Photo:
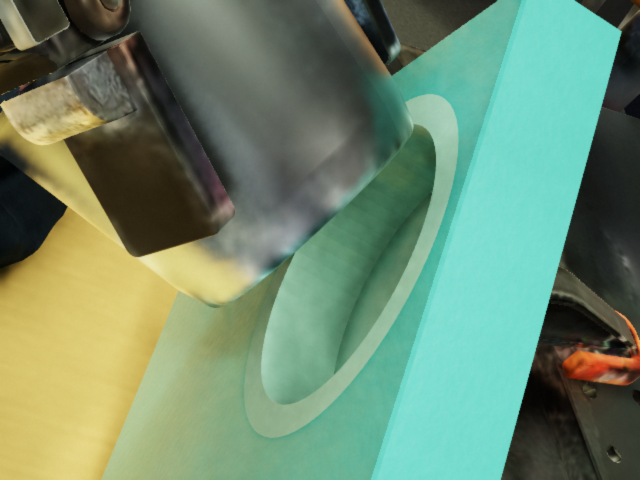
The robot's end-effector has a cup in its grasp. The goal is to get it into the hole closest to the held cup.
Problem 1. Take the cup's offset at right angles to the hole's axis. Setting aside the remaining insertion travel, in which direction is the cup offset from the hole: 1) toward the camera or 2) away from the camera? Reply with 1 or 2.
1
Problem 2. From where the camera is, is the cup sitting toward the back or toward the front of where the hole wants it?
front
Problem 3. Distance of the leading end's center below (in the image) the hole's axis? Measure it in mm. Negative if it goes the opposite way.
-5
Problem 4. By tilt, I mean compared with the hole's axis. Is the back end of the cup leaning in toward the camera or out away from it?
away
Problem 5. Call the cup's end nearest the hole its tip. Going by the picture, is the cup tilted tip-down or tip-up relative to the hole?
tip-down
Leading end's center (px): (316, 219)
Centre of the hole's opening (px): (343, 261)
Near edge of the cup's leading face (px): (336, 216)
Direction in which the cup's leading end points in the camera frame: [0.67, 0.73, 0.09]
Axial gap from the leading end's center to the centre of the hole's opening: 12 mm
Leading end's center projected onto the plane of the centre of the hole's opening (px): (361, 244)
